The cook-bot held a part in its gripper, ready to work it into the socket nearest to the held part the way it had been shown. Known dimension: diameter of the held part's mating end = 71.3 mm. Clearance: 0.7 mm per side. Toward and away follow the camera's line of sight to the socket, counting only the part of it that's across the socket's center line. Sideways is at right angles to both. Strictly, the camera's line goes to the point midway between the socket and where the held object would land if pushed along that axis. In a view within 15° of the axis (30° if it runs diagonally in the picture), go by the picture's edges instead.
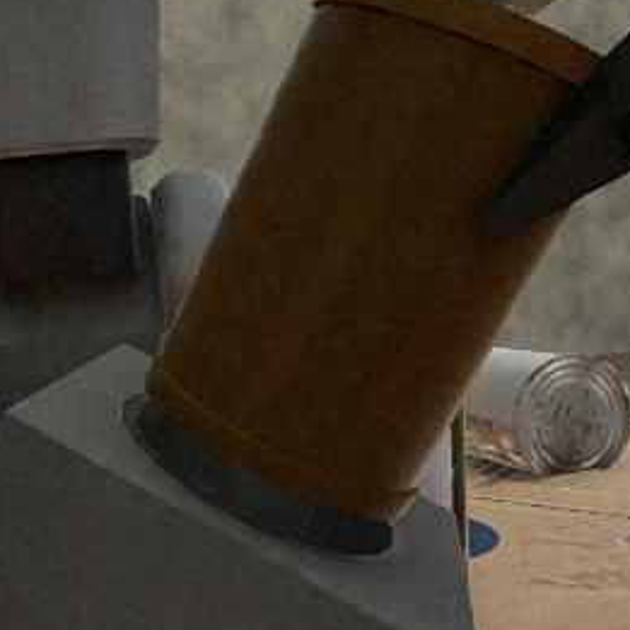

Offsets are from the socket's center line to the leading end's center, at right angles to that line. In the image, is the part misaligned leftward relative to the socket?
Yes
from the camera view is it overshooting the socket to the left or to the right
to the left
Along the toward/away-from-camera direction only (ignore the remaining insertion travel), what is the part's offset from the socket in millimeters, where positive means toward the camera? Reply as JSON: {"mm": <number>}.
{"mm": 9.1}
